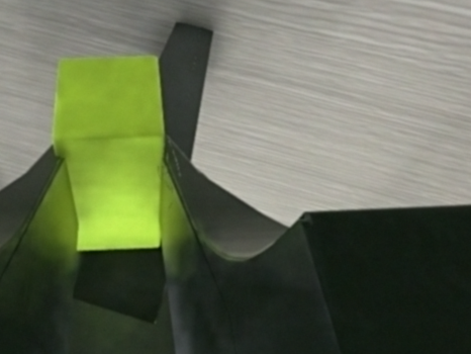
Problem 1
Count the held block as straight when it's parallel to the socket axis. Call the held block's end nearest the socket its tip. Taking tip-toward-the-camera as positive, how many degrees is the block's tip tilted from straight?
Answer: 9 degrees
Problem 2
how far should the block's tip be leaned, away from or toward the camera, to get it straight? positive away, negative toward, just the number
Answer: +9°
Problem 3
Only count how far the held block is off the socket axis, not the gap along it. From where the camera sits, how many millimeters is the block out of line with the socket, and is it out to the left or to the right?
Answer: 2.4 mm, to the left
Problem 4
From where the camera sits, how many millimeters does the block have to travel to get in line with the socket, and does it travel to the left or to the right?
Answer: 2.4 mm, to the right
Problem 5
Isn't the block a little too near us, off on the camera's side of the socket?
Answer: No
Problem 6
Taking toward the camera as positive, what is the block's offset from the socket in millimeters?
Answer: -12.9 mm
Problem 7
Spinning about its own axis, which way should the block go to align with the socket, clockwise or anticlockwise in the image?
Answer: It should go clockwise.
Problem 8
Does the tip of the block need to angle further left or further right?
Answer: Further left
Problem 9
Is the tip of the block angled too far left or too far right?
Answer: Too far right
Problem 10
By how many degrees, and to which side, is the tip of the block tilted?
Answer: 4° to the right
